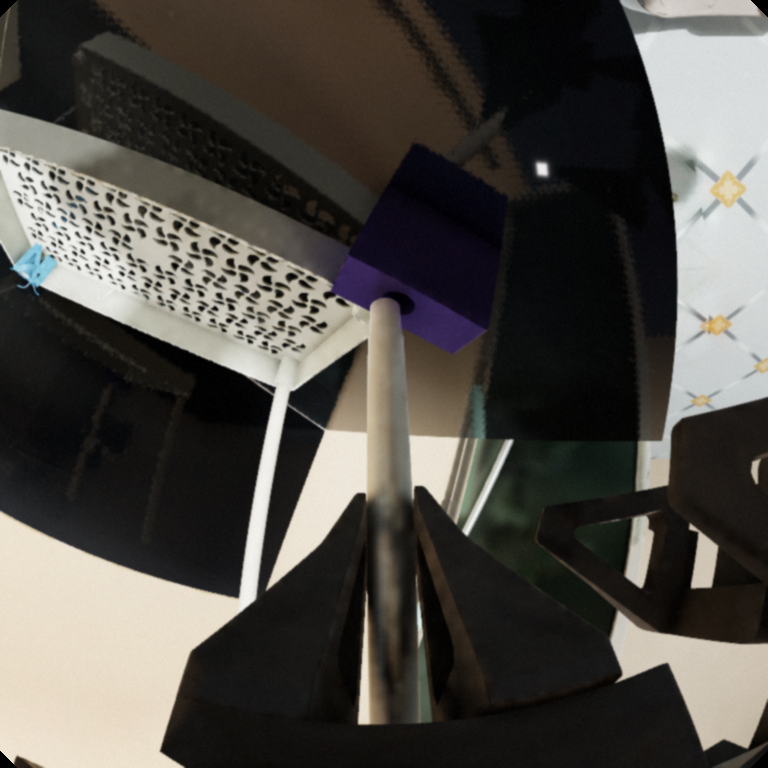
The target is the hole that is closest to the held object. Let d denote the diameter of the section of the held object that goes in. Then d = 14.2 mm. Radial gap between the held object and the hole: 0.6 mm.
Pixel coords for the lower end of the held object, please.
(384, 306)
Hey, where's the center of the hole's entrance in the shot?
(398, 303)
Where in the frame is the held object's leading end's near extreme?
(388, 296)
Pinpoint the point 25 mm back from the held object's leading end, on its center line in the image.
(386, 353)
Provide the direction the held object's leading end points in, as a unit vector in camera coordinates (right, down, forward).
[-0.02, -0.86, 0.52]
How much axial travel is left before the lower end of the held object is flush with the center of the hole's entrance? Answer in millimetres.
4.9 mm
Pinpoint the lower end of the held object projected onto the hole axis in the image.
(394, 311)
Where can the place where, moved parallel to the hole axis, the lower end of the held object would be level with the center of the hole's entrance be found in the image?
(388, 298)
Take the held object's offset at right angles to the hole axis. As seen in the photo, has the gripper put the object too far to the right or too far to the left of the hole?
It has put it too far to the left.
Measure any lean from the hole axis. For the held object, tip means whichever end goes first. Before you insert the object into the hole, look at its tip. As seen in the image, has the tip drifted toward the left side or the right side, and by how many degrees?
The left side, 17 degrees
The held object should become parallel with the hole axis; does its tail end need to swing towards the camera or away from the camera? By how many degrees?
9 degrees away
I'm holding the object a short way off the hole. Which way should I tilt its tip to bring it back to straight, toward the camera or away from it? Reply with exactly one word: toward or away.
toward
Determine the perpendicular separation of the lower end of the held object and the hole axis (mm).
4.9
